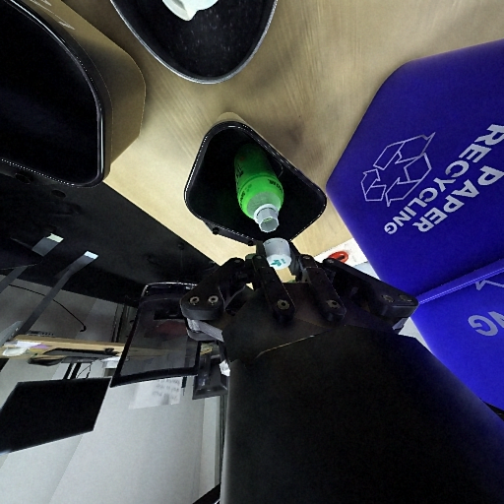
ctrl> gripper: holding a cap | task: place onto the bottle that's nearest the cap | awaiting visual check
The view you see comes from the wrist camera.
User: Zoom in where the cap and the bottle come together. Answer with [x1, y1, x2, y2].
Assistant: [210, 200, 310, 300]
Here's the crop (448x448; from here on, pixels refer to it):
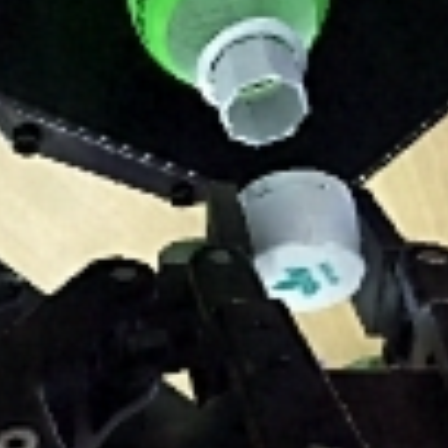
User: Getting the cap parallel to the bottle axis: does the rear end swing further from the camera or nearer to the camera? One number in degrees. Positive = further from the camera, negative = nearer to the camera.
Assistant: -2
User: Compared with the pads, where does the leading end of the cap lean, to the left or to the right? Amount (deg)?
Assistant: 0°
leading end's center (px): (290,209)
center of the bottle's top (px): (264,111)
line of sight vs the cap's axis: 52°
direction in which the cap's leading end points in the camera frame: [-0.02, -0.80, 0.60]
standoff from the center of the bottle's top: 31 mm
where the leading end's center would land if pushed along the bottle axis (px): (266,126)
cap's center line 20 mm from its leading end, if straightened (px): (310,274)
